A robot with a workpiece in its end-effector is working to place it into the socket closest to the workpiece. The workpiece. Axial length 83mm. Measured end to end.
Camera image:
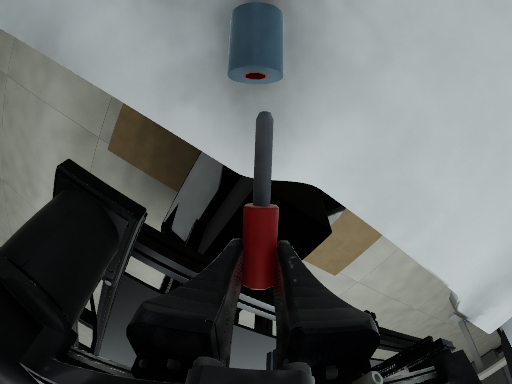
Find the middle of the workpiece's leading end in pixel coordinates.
(265, 112)
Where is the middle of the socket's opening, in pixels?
(255, 76)
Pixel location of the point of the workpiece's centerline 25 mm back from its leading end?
(263, 165)
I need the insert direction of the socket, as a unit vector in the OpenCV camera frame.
[0.03, -0.99, -0.13]
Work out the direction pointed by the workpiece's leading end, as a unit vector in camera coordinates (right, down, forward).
[0.04, -1.00, -0.09]
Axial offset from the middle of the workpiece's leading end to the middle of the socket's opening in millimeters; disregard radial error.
15.6 mm
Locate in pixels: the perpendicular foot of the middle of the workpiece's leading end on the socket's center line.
(254, 109)
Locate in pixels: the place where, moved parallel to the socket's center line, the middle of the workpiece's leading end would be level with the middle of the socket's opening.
(265, 80)
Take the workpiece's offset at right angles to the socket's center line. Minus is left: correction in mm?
-4.8 mm
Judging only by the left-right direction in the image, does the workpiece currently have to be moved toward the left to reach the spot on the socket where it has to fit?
Yes
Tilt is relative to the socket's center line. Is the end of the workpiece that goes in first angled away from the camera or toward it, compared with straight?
away
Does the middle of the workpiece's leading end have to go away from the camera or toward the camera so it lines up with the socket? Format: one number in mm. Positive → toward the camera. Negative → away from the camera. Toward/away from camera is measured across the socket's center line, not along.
6.1
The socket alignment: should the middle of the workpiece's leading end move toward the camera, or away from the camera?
Toward
